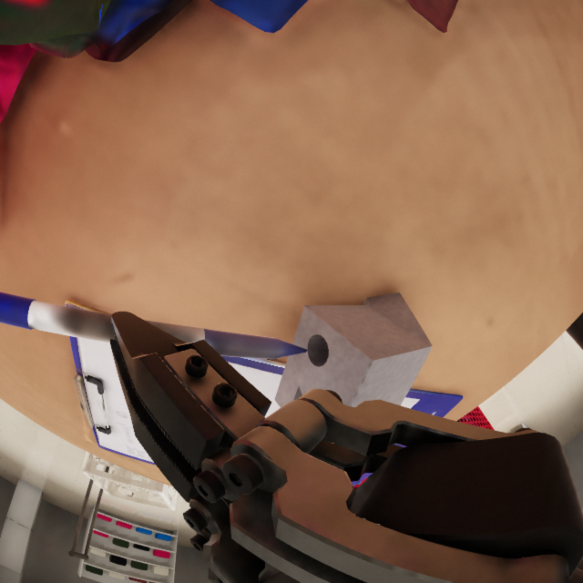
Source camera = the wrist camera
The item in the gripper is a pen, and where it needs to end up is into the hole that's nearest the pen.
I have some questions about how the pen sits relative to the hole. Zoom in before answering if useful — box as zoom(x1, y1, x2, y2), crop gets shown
zoom(220, 280, 350, 410)
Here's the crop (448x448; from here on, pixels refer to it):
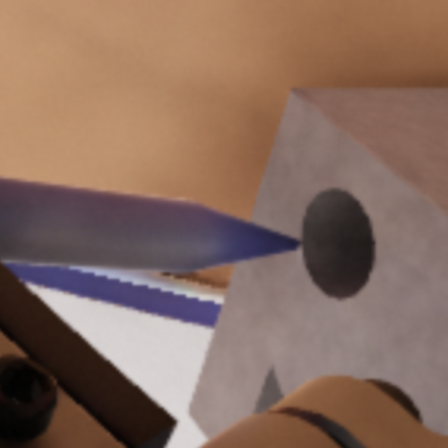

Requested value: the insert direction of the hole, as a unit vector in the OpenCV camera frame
[0.81, 0.03, 0.58]

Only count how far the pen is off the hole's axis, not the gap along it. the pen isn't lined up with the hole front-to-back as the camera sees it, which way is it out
back, away from the camera

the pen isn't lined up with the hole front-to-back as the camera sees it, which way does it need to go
forward, toward the camera

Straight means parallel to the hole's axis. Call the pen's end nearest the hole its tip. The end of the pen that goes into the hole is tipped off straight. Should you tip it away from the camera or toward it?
away

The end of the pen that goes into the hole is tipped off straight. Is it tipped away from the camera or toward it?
toward

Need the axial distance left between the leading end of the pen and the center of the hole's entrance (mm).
1.1

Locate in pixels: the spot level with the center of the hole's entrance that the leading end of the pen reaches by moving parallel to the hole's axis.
(302, 243)

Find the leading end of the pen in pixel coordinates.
(296, 244)

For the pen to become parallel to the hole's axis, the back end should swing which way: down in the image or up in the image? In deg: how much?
9 degrees down

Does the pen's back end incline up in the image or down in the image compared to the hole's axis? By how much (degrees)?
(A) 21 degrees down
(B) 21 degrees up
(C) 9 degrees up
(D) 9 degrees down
C

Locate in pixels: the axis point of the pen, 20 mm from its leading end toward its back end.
(158, 234)

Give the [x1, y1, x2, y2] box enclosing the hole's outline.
[301, 188, 374, 298]

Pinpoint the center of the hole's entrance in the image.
(336, 243)

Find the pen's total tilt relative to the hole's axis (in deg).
9
